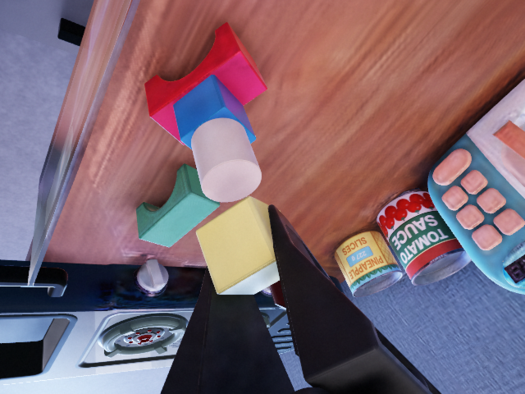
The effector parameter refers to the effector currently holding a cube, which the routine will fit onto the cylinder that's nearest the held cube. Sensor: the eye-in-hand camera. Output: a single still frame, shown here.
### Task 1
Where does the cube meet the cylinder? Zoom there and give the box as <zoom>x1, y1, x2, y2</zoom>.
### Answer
<zoom>150, 150, 320, 320</zoom>
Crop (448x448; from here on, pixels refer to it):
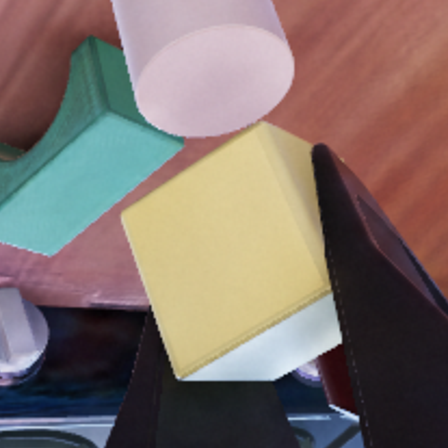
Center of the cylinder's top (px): (217,85)
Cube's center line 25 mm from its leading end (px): (295,320)
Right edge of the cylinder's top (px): (295,61)
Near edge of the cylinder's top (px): (200,31)
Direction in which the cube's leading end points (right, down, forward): [-0.39, -0.82, 0.42]
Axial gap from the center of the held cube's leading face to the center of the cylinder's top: 20 mm
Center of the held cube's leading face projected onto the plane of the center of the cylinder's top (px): (209,95)
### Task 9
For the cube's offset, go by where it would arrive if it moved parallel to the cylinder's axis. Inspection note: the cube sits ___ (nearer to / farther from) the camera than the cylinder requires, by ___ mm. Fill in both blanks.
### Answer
Farther from, 2 mm
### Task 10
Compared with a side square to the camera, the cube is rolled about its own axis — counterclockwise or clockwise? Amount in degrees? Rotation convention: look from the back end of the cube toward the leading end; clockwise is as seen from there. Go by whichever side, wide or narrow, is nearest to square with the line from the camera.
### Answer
Counterclockwise, 23 degrees
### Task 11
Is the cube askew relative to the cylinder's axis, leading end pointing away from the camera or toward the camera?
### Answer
Toward
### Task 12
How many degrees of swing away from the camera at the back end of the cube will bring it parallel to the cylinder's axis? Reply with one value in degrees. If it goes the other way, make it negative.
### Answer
-11
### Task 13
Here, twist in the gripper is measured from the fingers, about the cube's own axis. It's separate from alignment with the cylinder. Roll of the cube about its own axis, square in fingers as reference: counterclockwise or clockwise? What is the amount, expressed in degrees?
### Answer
Clockwise, 1 degree
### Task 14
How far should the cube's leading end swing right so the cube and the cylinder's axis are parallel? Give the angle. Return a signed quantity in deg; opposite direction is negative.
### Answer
5
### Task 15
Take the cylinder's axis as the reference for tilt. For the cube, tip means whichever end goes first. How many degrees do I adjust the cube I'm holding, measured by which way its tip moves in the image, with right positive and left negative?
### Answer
5°
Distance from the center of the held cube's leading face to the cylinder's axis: 3 mm
